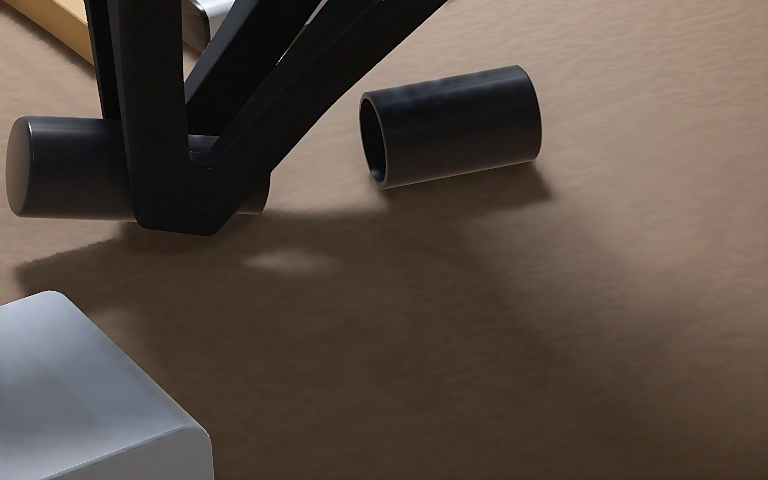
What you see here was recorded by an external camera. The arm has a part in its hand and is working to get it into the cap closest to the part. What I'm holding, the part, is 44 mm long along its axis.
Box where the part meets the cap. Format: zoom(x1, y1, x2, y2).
zoom(0, 0, 470, 470)
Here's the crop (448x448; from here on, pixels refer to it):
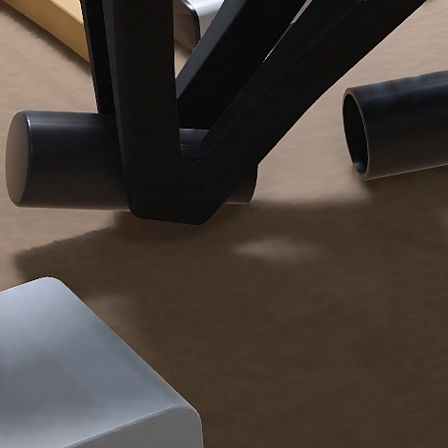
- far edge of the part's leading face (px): (234, 169)
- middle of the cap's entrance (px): (355, 134)
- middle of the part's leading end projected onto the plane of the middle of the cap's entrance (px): (359, 146)
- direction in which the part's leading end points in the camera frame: [0.93, 0.03, 0.36]
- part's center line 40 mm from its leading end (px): (36, 159)
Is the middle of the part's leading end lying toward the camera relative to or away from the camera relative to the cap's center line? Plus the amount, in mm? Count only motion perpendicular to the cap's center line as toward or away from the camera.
toward, 1.0 mm
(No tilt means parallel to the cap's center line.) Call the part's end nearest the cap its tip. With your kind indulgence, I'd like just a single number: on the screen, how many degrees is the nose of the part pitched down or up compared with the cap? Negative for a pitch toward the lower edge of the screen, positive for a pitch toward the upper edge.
-12°
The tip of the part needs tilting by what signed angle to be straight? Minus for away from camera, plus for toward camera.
+8°
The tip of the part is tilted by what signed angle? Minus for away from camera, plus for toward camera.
-8°
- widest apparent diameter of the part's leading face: 73 px
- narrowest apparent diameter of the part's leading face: 23 px
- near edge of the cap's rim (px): (365, 132)
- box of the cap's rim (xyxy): [343, 94, 367, 174]
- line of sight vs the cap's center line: 76°
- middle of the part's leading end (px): (246, 167)
